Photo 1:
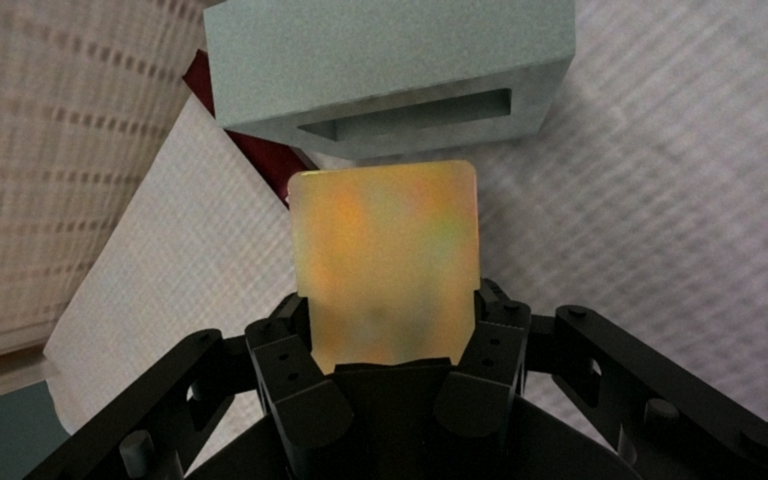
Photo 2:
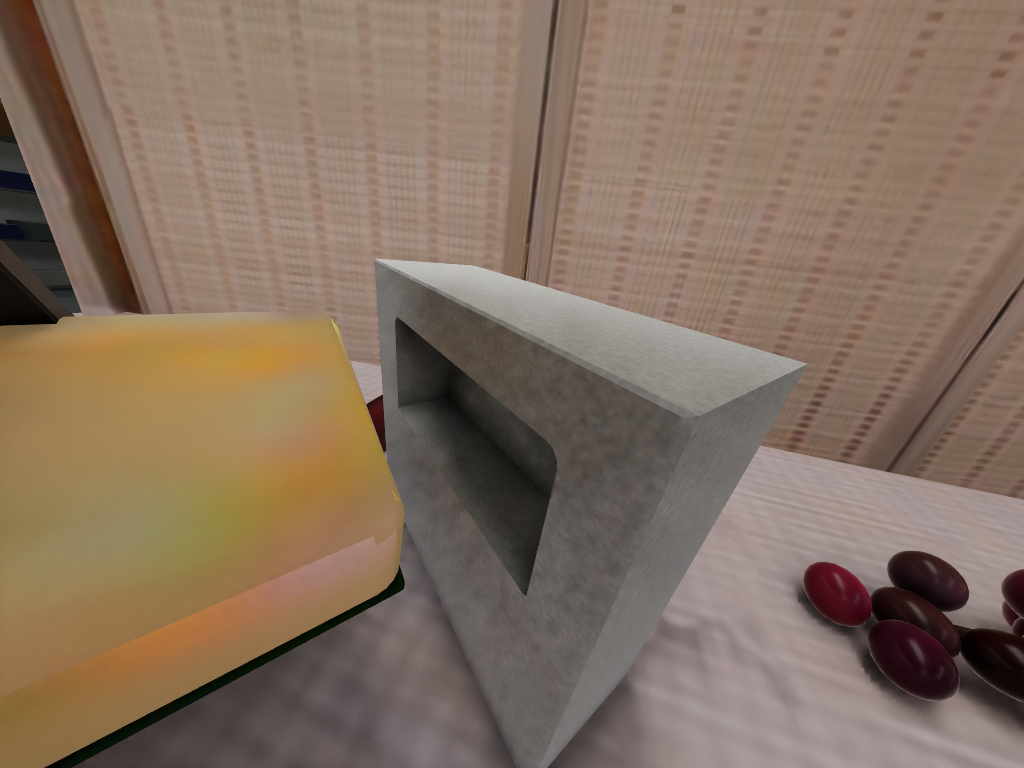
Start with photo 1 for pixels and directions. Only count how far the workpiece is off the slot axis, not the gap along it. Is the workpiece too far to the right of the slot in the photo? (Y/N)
N
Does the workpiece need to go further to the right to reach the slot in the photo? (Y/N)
Y
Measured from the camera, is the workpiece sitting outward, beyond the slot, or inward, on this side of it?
Outward
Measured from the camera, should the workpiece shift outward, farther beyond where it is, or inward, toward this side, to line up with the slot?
Inward
